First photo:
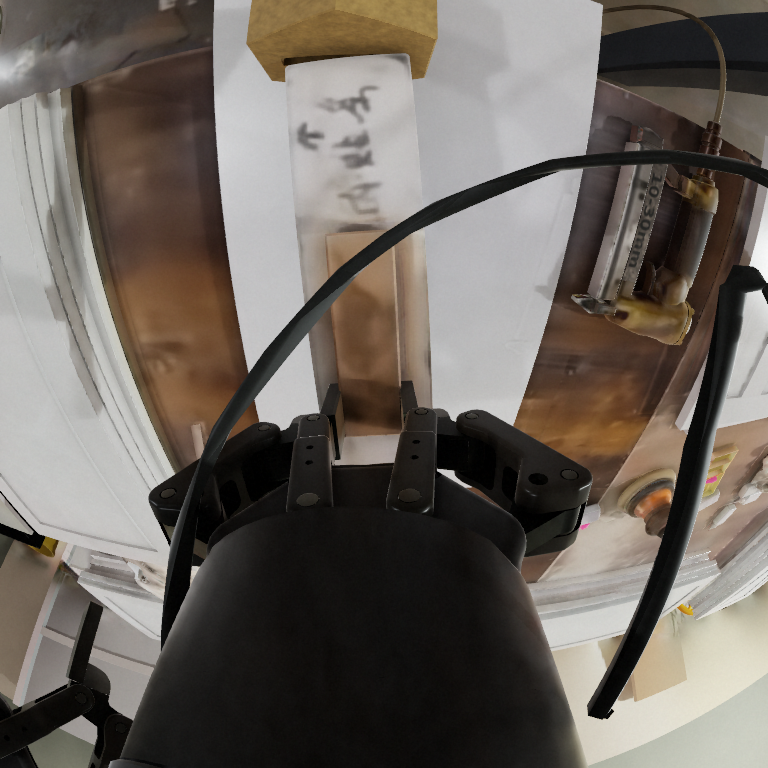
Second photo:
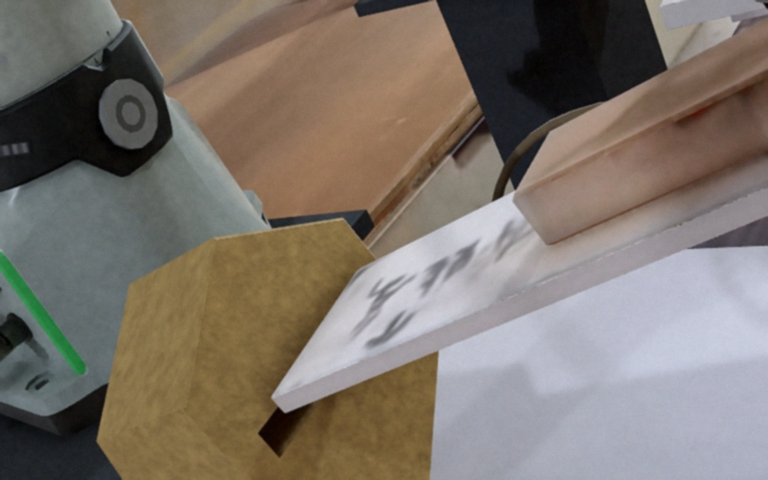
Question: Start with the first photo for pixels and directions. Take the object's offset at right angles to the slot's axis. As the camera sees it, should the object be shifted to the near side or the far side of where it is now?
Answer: the far side

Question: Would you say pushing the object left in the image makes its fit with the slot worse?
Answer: No

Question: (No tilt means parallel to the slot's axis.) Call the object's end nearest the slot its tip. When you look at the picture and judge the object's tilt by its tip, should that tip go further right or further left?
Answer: The tip should go further right.
